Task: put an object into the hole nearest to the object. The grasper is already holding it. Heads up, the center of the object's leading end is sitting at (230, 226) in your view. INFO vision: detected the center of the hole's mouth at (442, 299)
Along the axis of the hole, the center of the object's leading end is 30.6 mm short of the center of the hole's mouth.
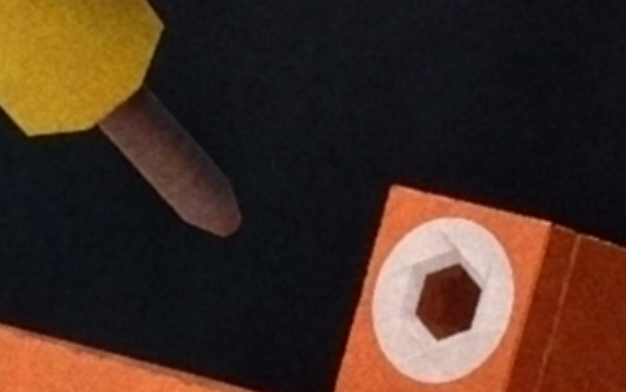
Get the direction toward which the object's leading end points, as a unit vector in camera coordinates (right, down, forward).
[0.54, 0.53, 0.65]

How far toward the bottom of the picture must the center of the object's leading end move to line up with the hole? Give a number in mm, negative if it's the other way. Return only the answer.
+0.6

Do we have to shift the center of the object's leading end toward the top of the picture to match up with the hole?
No

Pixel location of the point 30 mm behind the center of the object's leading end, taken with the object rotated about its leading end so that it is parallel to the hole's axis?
(8, 157)

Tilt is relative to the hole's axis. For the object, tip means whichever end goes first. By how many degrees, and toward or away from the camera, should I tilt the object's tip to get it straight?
8 degrees, away from the camera.

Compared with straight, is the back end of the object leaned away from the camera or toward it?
Away from the camera

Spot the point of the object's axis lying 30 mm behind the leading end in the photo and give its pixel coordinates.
(36, 9)

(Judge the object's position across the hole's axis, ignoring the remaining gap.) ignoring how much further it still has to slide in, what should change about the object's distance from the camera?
make it closer

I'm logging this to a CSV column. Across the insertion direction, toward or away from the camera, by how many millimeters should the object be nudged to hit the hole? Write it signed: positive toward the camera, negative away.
1.8

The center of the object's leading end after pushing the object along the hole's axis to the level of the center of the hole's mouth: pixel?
(429, 288)

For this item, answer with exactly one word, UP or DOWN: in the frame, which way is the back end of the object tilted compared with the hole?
UP

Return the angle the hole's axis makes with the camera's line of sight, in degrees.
35°
